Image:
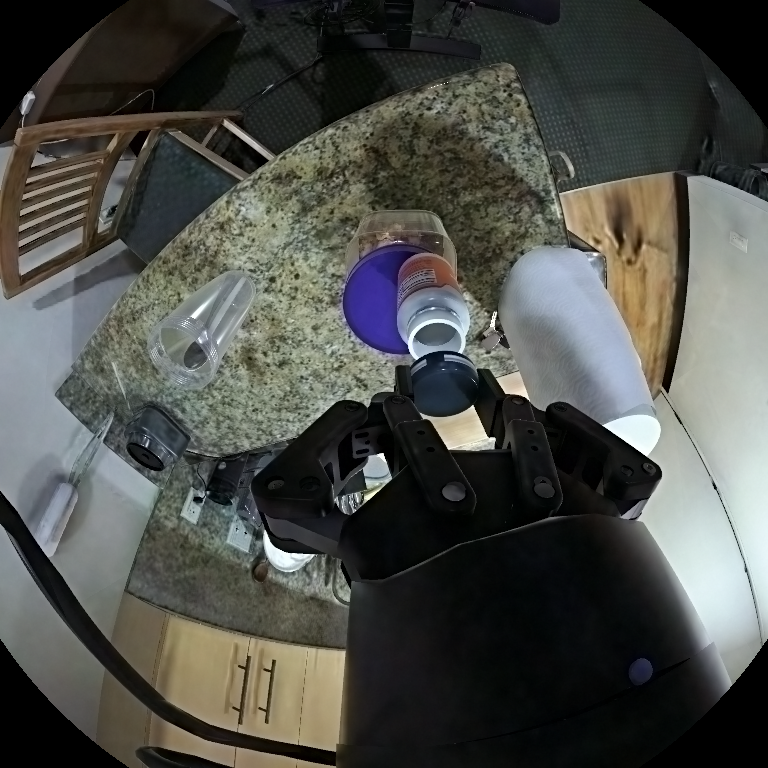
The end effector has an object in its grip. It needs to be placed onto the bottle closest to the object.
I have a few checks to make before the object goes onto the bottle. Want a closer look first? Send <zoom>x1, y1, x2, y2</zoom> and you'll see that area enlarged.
<zoom>350, 270, 500, 420</zoom>
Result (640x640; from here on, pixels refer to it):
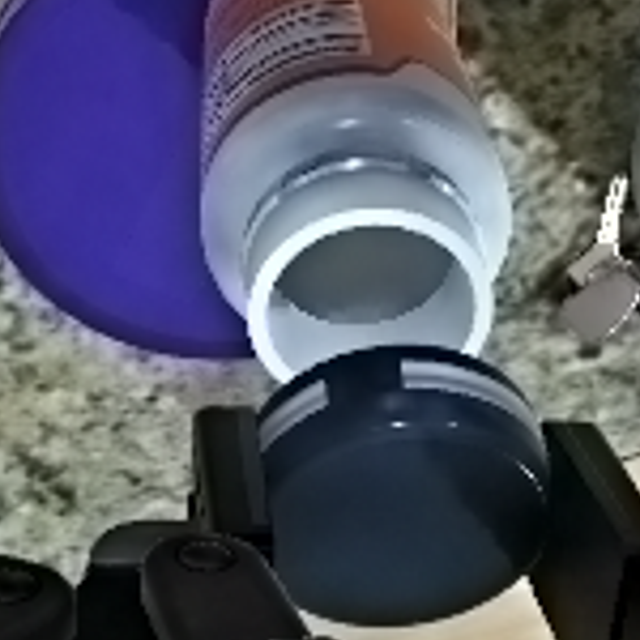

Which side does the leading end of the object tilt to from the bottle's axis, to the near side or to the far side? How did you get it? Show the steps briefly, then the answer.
If it were straight, the object would be seen about 42° from end-on
It's seen about 46° from end-on
Its rear end leans 46 - 42 = 4° to the far side, so its leading end points to the near side
Final answer: near side

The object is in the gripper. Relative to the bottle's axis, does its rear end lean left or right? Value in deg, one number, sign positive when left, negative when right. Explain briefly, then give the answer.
Leading end at (391, 455)
10 mm back along its center line: (399, 513)
If it were straight, that would be at (398, 509)
The difference has a component of 0.8 px right
At about 8.08 px/mm, that's 0.8 / 8.08 = 0.1 mm
Its rear end leans asin(0.1 / 10) = 1° that way, so its leading end points left
Final answer: -1

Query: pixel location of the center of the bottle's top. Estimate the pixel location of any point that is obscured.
(371, 314)

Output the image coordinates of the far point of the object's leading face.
(403, 551)

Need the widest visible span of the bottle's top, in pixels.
247 px

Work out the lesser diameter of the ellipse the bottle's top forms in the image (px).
200 px

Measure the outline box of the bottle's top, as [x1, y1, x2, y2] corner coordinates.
[247, 208, 493, 411]

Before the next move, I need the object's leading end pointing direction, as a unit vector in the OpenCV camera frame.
[0.02, -0.73, 0.68]

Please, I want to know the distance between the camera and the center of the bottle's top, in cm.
19.9 cm

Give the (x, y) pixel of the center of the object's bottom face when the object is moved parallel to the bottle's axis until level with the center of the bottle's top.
(371, 314)
